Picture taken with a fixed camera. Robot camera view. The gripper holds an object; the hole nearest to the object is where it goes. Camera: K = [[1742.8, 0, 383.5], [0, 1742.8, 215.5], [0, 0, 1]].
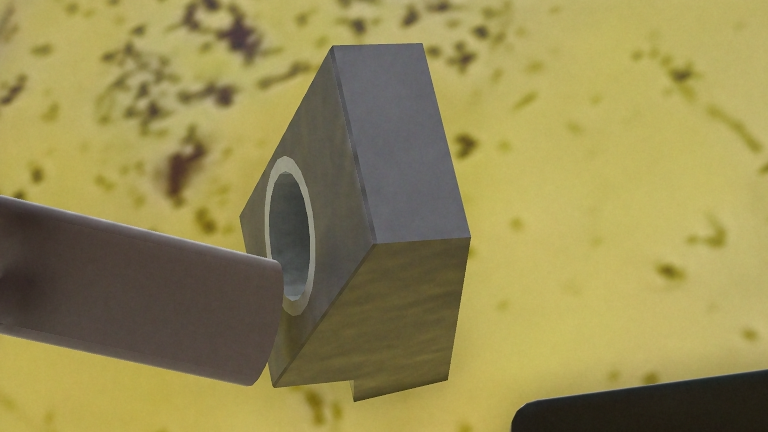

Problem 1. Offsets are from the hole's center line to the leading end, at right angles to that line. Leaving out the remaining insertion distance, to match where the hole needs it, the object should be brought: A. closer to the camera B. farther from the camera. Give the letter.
B

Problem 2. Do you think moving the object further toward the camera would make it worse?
Yes

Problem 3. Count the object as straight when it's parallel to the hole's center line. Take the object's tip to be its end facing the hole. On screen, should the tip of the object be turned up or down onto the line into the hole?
up

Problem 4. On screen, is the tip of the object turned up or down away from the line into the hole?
down

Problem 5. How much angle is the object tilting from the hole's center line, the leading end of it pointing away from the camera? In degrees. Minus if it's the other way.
-1

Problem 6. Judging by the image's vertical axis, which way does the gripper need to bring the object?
Up

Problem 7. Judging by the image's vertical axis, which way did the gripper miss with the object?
Down

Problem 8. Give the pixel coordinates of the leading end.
[261, 323]

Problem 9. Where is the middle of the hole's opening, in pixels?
[288, 236]

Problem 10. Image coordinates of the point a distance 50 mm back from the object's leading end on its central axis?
[50, 275]

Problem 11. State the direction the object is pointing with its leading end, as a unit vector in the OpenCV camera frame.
[0.92, 0.23, 0.31]

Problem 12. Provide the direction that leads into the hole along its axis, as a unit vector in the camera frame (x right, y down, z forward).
[0.93, -0.06, 0.36]

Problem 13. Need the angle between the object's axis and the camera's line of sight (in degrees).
75 degrees

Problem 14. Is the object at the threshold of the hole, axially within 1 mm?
no

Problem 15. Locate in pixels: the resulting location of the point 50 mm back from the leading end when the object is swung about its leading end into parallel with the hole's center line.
[45, 342]

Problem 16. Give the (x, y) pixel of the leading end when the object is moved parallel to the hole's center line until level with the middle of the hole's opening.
[297, 320]
